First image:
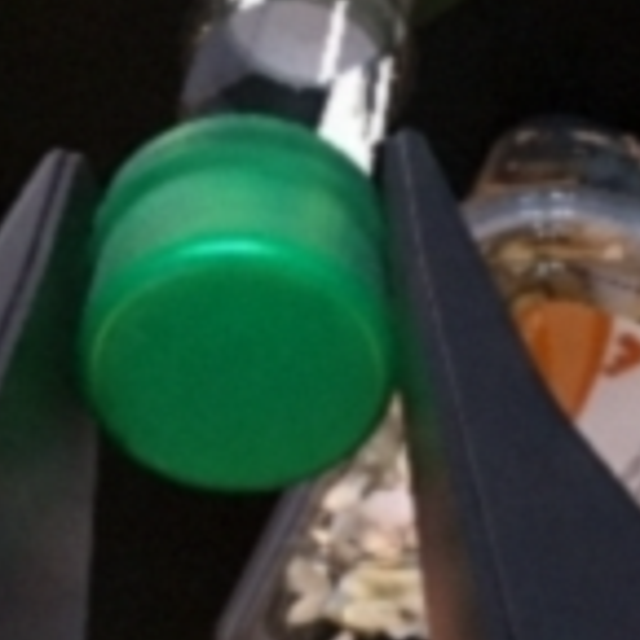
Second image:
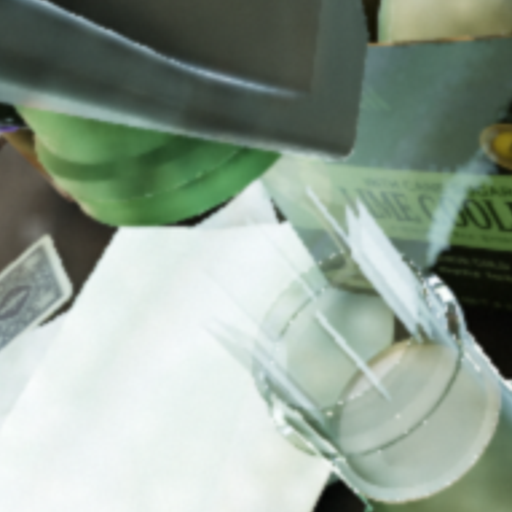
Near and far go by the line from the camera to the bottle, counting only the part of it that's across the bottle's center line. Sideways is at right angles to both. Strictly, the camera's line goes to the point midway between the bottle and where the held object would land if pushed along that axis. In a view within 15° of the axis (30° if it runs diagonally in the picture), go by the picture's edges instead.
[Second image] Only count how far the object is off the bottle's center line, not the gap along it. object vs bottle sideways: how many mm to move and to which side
1.9 mm, left
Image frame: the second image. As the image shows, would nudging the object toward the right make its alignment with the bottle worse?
Yes
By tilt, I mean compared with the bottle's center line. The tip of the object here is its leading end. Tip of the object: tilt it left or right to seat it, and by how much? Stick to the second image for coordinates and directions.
Right by 8°
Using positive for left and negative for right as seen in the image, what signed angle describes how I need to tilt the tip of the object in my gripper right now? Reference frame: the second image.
-8°
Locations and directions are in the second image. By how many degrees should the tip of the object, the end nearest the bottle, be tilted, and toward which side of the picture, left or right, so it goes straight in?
8° to the right
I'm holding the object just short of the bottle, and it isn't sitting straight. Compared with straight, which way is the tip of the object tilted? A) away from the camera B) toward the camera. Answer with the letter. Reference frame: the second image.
A
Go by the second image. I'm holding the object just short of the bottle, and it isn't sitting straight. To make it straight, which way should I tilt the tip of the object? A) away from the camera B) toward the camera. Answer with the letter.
B
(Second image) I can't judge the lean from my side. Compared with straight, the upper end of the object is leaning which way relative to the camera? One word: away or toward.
toward
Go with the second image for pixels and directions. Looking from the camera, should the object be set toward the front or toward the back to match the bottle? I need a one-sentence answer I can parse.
It should be set toward the front.
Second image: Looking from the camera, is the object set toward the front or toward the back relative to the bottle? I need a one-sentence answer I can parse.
It is set toward the back.
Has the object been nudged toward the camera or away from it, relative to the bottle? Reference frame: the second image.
Away from it
